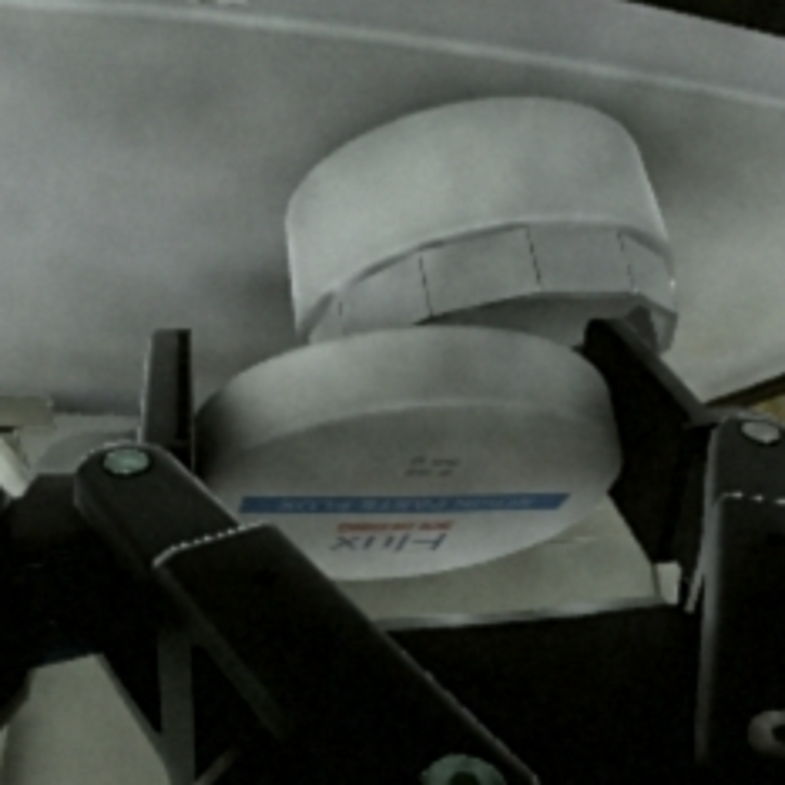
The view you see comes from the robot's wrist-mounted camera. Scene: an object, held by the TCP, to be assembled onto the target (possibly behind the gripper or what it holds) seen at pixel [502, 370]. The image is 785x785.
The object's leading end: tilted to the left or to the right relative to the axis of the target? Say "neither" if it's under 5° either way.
neither
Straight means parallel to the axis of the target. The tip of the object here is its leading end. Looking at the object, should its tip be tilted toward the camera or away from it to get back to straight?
toward
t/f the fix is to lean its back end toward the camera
false
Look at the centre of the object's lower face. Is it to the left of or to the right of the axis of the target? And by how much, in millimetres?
17 mm left
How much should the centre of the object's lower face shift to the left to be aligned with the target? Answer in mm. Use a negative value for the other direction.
-17
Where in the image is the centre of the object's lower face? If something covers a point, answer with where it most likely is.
[398, 433]
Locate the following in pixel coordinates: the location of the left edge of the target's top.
[322, 404]
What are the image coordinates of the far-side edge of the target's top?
[503, 422]
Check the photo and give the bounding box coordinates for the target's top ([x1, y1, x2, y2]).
[321, 290, 678, 431]
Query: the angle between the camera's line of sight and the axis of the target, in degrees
71
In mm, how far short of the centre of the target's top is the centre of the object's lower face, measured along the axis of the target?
8 mm
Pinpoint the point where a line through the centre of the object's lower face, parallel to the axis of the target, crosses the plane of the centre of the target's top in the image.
[390, 384]
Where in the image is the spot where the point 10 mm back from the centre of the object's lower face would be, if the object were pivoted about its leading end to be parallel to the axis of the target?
[408, 497]
